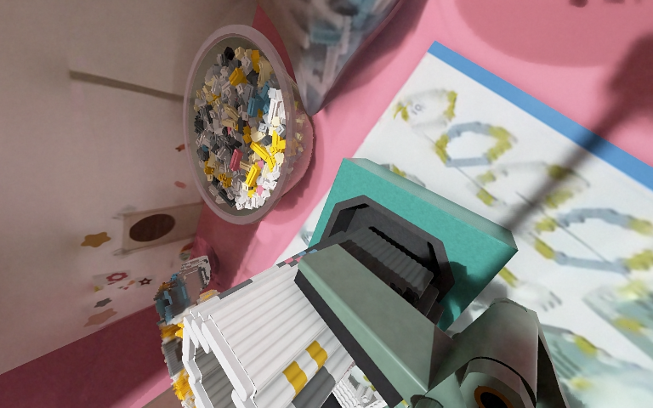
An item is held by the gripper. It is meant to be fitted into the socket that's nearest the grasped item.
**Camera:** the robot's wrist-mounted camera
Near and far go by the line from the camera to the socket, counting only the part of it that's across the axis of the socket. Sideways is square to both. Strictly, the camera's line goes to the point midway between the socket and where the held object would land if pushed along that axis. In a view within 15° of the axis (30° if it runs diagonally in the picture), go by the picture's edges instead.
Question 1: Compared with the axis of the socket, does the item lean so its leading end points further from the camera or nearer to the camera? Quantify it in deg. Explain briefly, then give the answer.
If it were straight, the item would be seen about 36° from end-on
It's seen about 39° from end-on
Its tail end leans 39 - 36 = 3° further from the camera, so its leading end points nearer to the camera
=> Nearer, 3°
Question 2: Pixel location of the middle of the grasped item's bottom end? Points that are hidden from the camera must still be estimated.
(375, 282)
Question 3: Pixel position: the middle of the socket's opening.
(374, 260)
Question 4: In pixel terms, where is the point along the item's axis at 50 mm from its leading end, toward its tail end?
(331, 327)
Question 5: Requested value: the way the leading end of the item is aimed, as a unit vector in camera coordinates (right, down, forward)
[0.62, -0.18, 0.77]
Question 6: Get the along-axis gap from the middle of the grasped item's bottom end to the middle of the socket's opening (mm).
7.4 mm
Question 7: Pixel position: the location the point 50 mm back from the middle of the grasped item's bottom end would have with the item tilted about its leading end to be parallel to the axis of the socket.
(335, 327)
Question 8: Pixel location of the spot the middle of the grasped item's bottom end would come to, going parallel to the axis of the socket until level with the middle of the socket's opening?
(379, 278)
